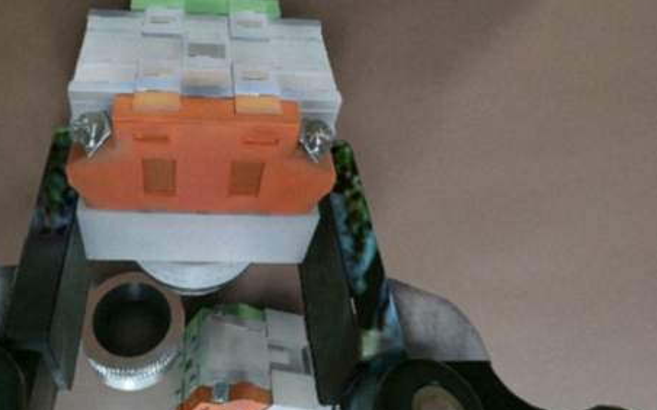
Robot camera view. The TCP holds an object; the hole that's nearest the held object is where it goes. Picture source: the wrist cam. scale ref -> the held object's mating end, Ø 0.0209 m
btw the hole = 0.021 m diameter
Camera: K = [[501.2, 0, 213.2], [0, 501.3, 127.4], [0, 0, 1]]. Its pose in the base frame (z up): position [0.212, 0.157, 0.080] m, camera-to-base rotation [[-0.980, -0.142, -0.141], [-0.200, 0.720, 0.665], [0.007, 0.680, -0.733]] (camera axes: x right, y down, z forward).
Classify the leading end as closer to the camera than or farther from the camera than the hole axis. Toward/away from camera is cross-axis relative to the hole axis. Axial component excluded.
closer

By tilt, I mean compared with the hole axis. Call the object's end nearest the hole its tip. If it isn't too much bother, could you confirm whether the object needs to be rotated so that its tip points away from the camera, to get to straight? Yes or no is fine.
No

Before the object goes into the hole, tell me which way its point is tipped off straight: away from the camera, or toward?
Away

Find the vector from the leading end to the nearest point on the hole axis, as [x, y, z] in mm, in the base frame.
[14.9, 2.0, -2.9]

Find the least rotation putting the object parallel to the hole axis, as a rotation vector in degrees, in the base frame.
[4, 0, 0]

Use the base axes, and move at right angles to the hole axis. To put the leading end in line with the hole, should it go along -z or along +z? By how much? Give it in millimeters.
2.9 mm -z

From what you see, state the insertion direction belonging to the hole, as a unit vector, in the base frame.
[-0.14, 0.99, 0.00]

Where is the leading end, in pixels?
(192,250)

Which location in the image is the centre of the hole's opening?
(132,317)

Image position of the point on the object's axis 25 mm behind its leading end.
(197,181)

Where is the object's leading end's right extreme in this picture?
(239,248)

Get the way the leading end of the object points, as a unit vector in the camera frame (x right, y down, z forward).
[-0.07, 0.69, 0.72]

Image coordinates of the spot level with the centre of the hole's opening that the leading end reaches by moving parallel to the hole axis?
(187,329)
